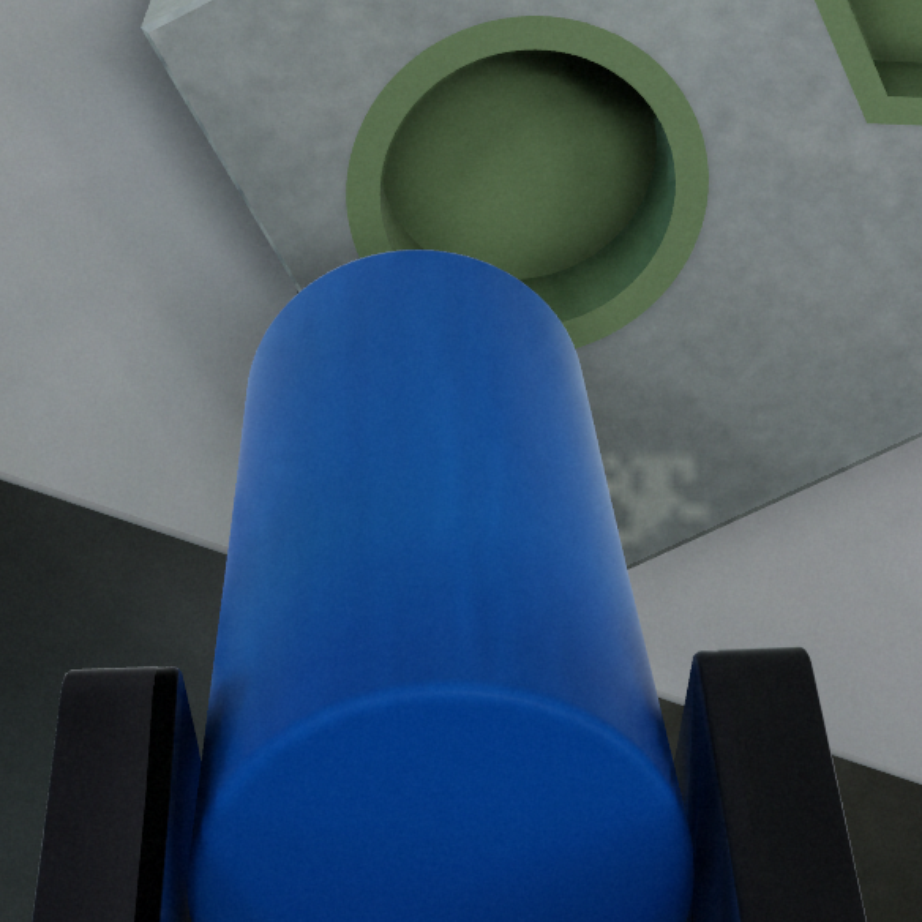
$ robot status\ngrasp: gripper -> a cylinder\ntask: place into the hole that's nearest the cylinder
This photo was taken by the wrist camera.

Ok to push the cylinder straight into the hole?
Not yet. Shift the cylinder 13.5 mm to the right and 5.7 mm toward the viewer. Then push it straight in.
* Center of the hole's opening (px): (528, 193)
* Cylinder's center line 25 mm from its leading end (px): (422, 560)
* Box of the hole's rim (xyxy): [379, 49, 675, 327]
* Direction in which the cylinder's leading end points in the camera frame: [-0.06, -0.42, 0.91]
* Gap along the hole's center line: 29.9 mm
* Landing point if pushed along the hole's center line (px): (405, 265)
